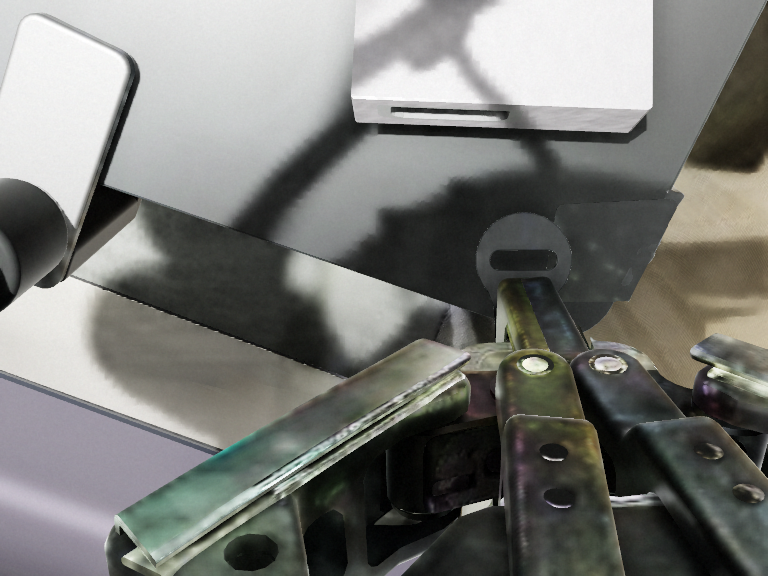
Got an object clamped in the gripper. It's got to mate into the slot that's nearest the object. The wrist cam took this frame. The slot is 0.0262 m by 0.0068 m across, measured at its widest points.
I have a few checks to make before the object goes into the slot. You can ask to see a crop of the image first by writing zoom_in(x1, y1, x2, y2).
zoom_in(360, 0, 760, 400)
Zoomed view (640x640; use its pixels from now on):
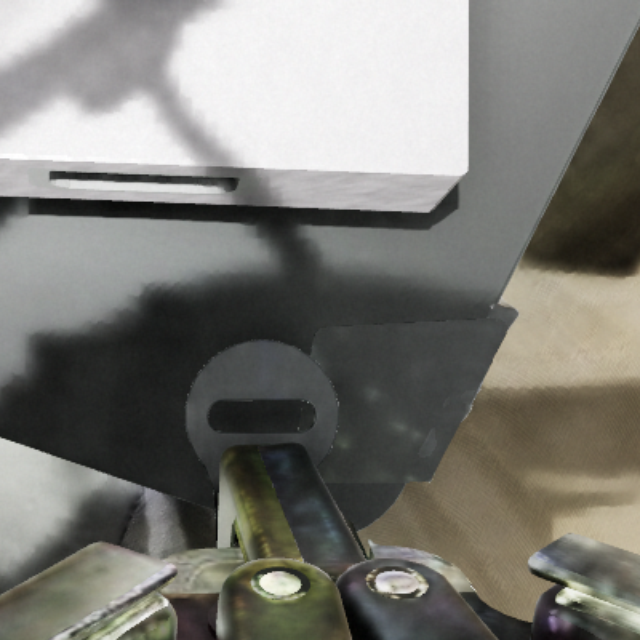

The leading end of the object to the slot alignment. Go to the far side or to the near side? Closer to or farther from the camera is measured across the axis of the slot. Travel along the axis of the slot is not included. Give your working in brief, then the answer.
Leading end at [261, 339], slot at [142, 183]
Gap along the axis ≈ 20.8 mm
Pushed straight in, it lands at [264, 195]
Its miss has a component of 11.8 px to the far side
Scale that way ≈ 2.44 px/mm
Offset = 11.8 / 2.44 = 4.8 mm
Final answer: near side

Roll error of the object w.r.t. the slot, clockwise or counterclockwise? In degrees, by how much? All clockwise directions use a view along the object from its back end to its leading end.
counterclockwise, 5°

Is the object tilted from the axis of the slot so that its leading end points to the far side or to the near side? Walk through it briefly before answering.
If it were straight, the object would be seen about 77° from end-on
It's seen about 85° from end-on
Its back end leans 85 - 77 = 8° to the far side, so its leading end points to the near side
Final answer: near side

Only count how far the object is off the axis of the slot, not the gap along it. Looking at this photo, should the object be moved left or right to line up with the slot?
It should be moved left.

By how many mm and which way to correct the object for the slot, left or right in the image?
17.1 mm left

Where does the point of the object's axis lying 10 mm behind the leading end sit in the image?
[261, 411]

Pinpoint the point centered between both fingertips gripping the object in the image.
[255, 505]

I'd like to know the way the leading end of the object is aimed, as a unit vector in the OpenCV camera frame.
[0.00, -1.00, 0.00]

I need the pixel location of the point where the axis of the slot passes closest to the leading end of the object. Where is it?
[137, 328]
